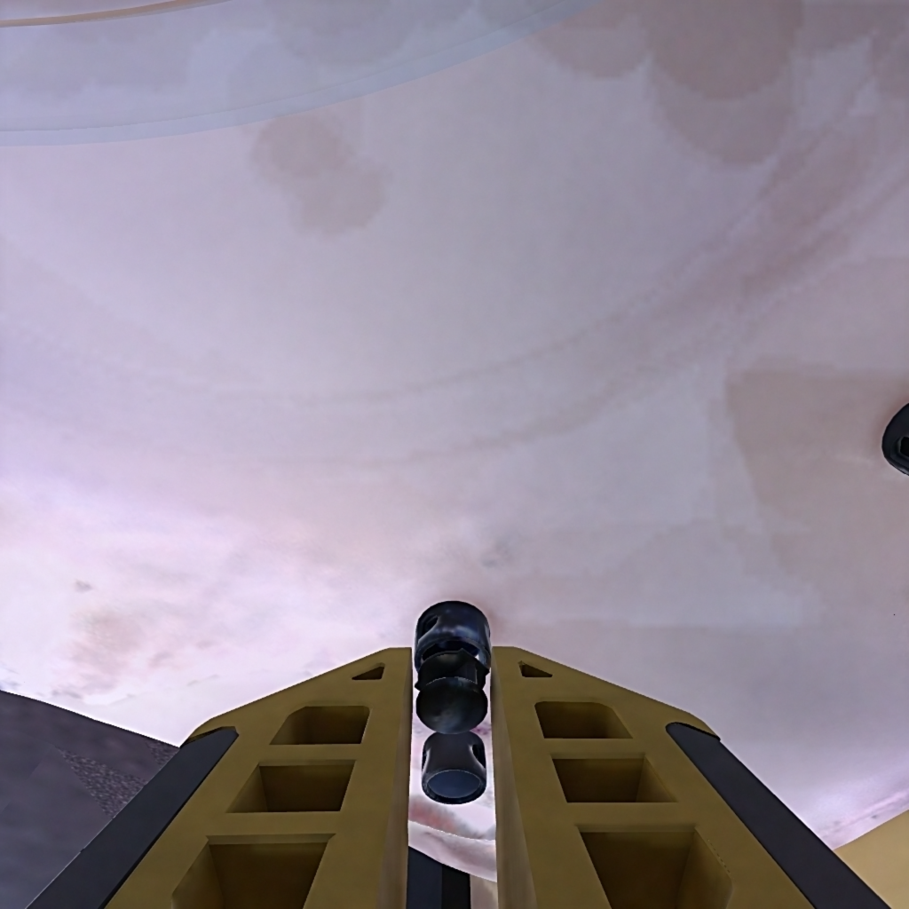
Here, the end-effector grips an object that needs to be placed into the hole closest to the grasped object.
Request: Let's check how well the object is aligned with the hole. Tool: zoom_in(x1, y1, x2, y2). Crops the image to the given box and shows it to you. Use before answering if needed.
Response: zoom_in(390, 580, 550, 740)
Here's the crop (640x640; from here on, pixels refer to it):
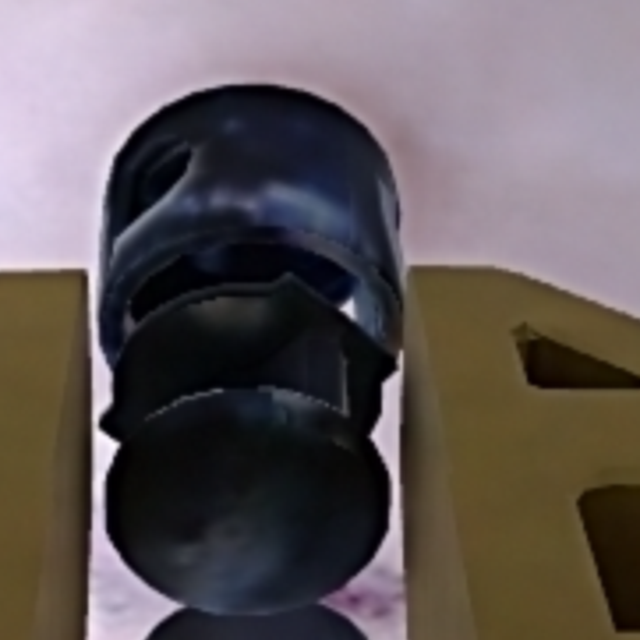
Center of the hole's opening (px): (252, 338)
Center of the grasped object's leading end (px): (246, 382)
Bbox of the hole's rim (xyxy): [123, 245, 380, 425]
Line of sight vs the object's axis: 47.7°
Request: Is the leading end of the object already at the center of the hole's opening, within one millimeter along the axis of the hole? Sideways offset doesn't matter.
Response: No
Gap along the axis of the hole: 5 mm
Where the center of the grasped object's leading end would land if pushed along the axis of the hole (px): (246, 296)
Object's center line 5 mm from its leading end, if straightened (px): (247, 474)
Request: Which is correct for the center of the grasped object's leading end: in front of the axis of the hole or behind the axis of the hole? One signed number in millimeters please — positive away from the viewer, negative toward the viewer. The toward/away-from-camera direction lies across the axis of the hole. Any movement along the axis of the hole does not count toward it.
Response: -3
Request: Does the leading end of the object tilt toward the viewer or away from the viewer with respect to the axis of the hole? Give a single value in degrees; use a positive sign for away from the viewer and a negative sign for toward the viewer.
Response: 3.5
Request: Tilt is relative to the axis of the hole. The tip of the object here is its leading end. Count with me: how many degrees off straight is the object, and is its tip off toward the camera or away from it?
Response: 3.5 degrees, away from the camera.
